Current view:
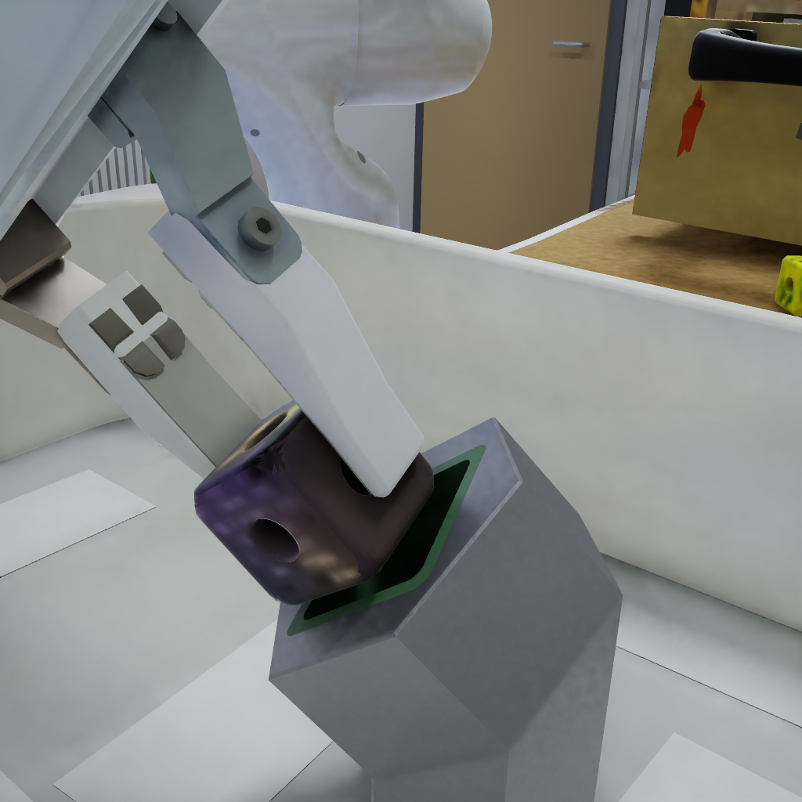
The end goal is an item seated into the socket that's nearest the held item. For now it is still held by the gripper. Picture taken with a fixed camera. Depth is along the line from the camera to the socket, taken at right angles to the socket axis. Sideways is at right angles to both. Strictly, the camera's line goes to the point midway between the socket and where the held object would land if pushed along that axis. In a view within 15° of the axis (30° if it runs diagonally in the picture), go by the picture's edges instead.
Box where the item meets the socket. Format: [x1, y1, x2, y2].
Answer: [190, 400, 520, 730]
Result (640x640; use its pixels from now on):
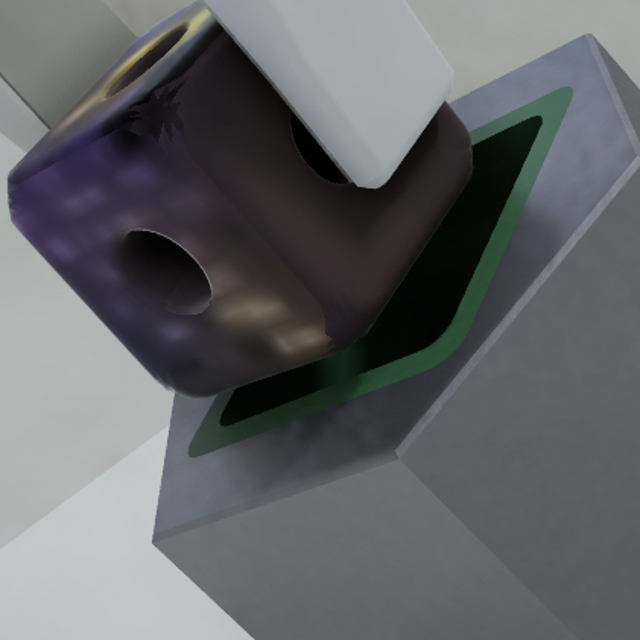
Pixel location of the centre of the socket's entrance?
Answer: (382, 268)
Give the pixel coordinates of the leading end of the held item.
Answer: (338, 283)
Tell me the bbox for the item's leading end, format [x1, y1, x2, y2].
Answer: [180, 152, 496, 415]
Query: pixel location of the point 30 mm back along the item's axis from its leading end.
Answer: (170, 90)
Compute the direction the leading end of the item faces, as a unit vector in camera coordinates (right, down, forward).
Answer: [0.62, 0.76, 0.21]
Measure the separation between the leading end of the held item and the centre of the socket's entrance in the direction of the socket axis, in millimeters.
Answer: 1.8 mm
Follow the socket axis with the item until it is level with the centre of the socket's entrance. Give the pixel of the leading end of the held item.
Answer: (348, 294)
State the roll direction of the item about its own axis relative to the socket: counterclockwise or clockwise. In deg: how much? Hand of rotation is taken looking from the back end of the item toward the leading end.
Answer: clockwise, 5°
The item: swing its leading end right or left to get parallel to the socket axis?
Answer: right
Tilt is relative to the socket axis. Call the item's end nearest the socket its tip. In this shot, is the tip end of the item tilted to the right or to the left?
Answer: It's tilted to the left.
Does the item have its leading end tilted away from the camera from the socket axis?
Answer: no
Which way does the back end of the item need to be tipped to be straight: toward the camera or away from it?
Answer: The back end needs to be tipped toward the camera.
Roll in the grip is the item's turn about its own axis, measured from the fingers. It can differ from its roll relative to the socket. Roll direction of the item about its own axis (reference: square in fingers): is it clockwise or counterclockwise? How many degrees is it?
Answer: counterclockwise, 1°
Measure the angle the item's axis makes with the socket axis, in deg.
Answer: 4°
